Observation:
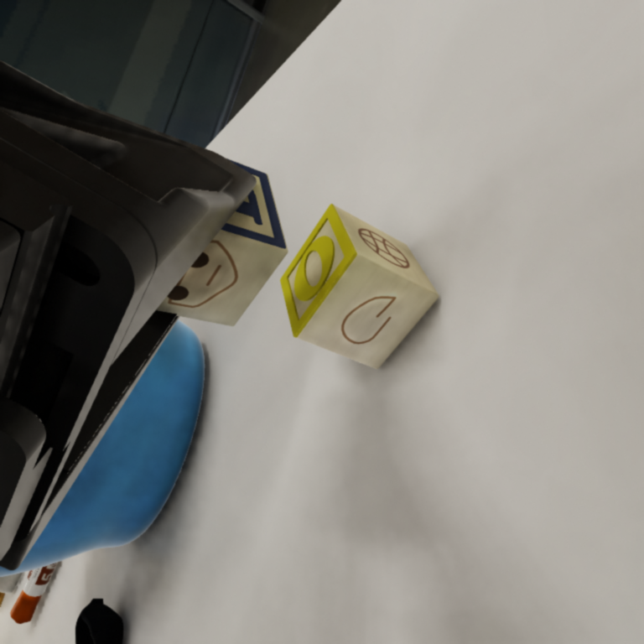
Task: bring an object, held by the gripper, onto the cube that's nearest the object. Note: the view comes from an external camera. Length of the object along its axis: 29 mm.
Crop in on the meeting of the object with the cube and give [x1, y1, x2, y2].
[110, 110, 440, 440]
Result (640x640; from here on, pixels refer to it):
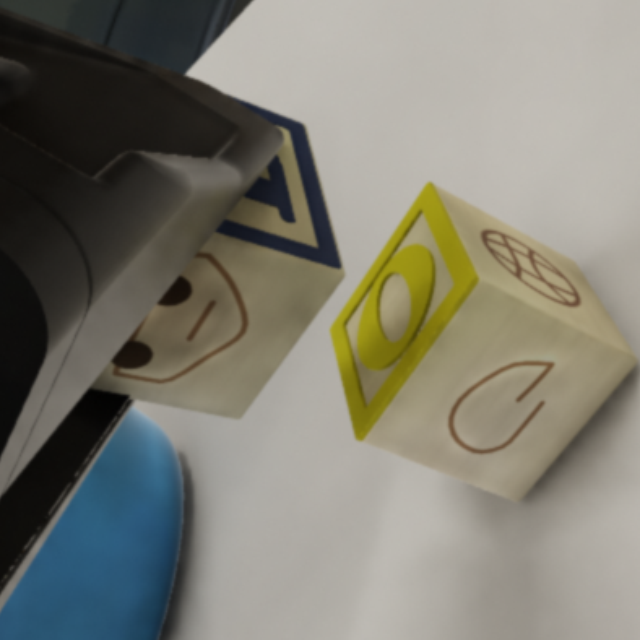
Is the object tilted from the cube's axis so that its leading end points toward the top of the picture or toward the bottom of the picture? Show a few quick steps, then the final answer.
Leading end at (274, 272)
10 mm back along its center line: (204, 252)
If it were straight, that would be at (205, 241)
The difference has a component of 10.7 px toward the bottom of the picture
At about 7.82 px/mm, that's 10.7 / 7.82 = 1.4 mm
Its back end leans asin(1.4 / 10) = 8° that way, so its leading end points toward the top of the picture
Answer: Up
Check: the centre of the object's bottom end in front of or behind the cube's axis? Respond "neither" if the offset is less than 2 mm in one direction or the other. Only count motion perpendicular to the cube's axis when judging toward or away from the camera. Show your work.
Leading end at (274, 272), cube at (393, 306)
Gap along the axis ≈ 18.9 mm
Pushed straight on, it lands at (392, 326)
Its miss has a component of 7.6 px toward the viewer
Scale that way ≈ 2.89 px/mm
Offset = 7.6 / 2.89 = 2.6 mm
Answer: In front
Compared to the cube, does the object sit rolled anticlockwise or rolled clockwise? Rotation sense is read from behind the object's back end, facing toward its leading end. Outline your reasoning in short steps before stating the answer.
Across its leading end, its midline runs from (227, 342) to (327, 193)
Matched to the cube, that would run from (230, 356) to (322, 180)
So it's rolled about 12° clockwise
Answer: Clockwise
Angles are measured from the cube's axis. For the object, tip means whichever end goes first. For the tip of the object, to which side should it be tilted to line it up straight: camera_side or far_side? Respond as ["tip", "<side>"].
["tip", "camera_side"]
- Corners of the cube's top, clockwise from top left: (428, 178), (475, 276), (354, 442), (328, 329)
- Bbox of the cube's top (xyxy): [328, 178, 475, 442]
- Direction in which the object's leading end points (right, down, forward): [0.81, 0.18, 0.55]
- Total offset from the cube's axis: 3.8 mm
